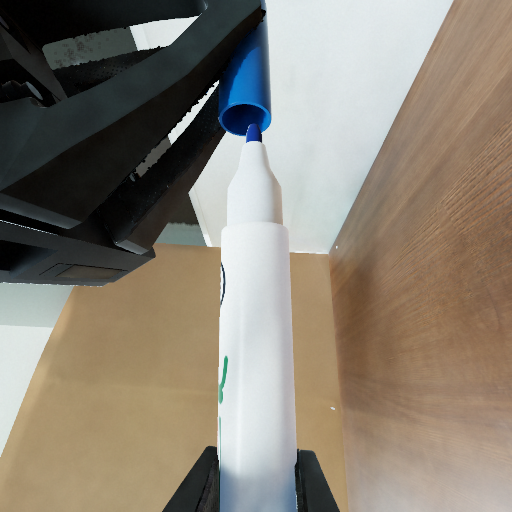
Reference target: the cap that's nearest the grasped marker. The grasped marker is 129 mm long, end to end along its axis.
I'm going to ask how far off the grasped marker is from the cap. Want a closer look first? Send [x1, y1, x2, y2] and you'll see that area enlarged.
[130, 0, 390, 260]
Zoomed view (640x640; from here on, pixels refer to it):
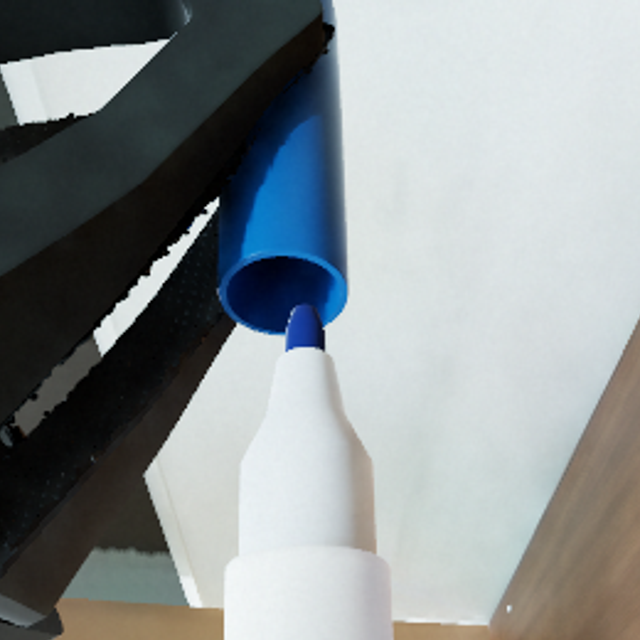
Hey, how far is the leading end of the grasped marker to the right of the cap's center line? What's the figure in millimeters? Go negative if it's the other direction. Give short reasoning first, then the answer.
Leading end at [305, 306], cap at [283, 297]
Gap along the axis ≈ 8.0 mm
Pushed straight in, it lands at [303, 235]
Its miss has a component of 20.7 px to the right
Scale that way ≈ 9.04 px/mm
Offset = 20.7 / 9.04 = 2.3 mm
Final answer: +2.3
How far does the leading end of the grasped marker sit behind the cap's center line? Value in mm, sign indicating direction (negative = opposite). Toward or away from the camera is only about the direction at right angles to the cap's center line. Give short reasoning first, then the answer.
Leading end at [305, 306], cap at [283, 297]
Gap along the axis ≈ 8.0 mm
Pushed straight in, it lands at [303, 235]
Its miss has a component of 61.4 px toward the viewer
Scale that way ≈ 6.37 px/mm
Offset = 61.4 / 6.37 = 9.6 mm
Final answer: -9.6
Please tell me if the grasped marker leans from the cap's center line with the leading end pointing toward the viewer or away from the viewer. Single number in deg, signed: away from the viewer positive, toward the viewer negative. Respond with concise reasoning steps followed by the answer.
If it were straight, the grasped marker would be seen about 55° from end-on
It's seen about 53° from end-on
Its rear end leans 55 - 53 = 2° toward the viewer, so its leading end points away from the viewer
Final answer: +2
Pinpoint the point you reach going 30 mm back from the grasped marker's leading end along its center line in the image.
[307, 594]
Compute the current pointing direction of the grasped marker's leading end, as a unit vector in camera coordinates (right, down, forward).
[-0.01, -0.98, 0.17]
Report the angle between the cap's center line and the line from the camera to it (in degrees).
54°
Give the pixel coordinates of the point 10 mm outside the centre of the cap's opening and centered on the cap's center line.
[284, 376]
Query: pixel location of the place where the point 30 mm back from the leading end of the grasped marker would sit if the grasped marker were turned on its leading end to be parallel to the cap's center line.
[310, 596]
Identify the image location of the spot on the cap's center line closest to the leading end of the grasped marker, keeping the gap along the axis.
[284, 360]
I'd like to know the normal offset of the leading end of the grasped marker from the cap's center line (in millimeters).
9.9 mm
